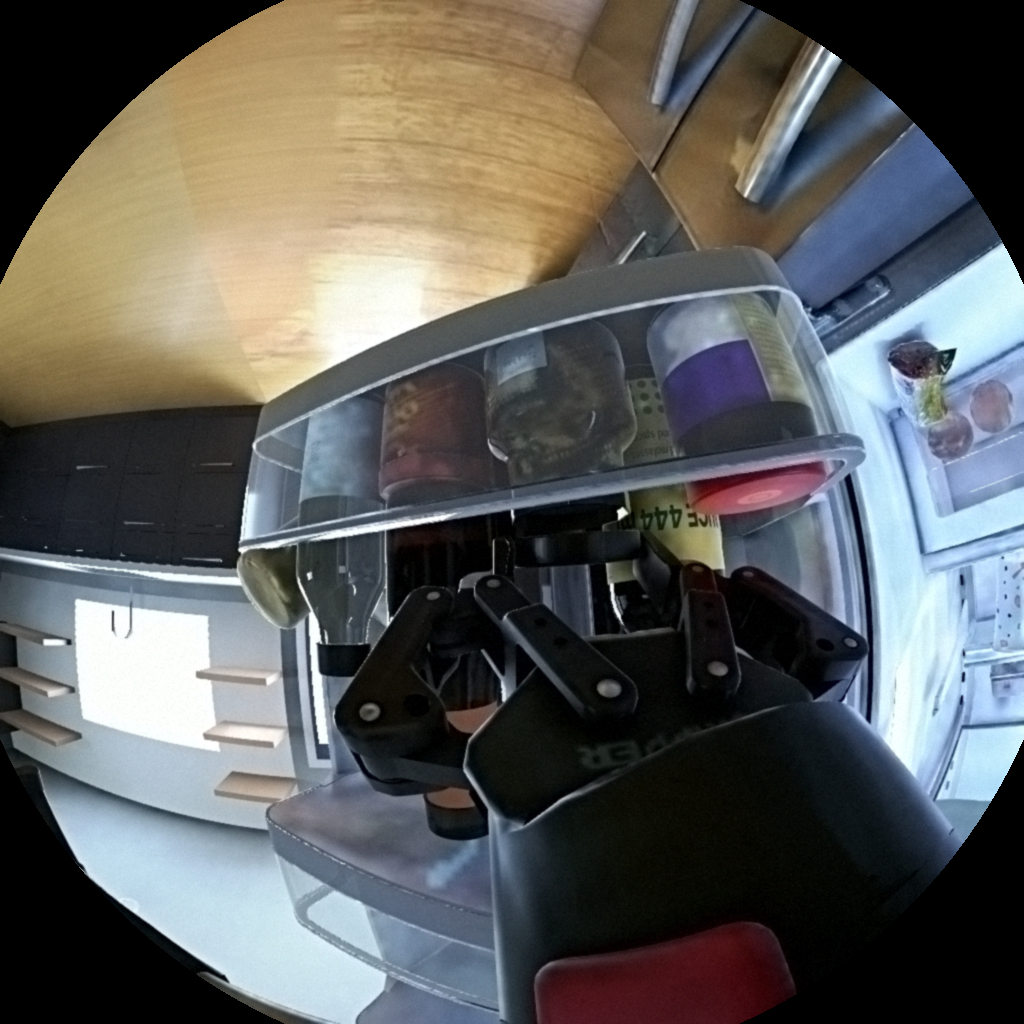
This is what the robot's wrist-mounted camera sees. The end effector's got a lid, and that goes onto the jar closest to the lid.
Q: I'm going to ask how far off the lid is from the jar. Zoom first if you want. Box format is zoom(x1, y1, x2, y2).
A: zoom(450, 440, 680, 670)
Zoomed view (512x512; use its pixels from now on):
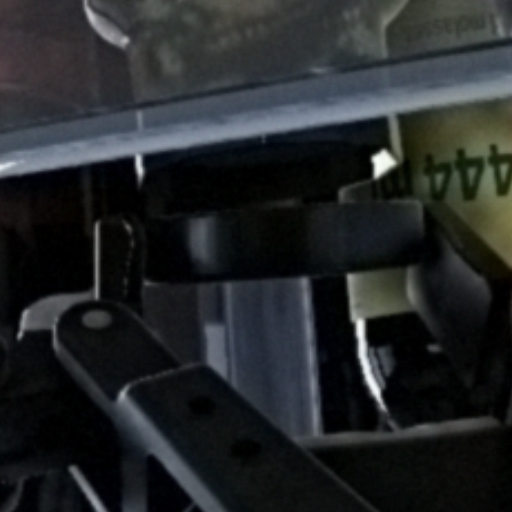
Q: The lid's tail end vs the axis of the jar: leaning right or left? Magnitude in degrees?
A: 1° left
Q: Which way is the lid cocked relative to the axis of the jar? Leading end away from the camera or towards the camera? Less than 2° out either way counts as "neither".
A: towards
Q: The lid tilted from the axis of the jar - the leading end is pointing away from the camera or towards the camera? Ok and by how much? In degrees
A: 8° towards
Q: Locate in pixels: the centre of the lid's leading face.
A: (273, 214)
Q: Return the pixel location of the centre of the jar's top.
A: (270, 177)
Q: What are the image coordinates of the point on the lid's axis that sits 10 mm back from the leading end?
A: (276, 264)
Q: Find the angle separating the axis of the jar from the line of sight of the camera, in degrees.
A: 78
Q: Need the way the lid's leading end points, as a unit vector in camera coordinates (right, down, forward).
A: [-0.06, -0.99, 0.11]
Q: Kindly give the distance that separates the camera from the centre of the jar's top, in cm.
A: 16.9 cm
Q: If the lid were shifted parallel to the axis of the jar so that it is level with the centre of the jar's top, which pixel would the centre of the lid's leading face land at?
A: (270, 180)
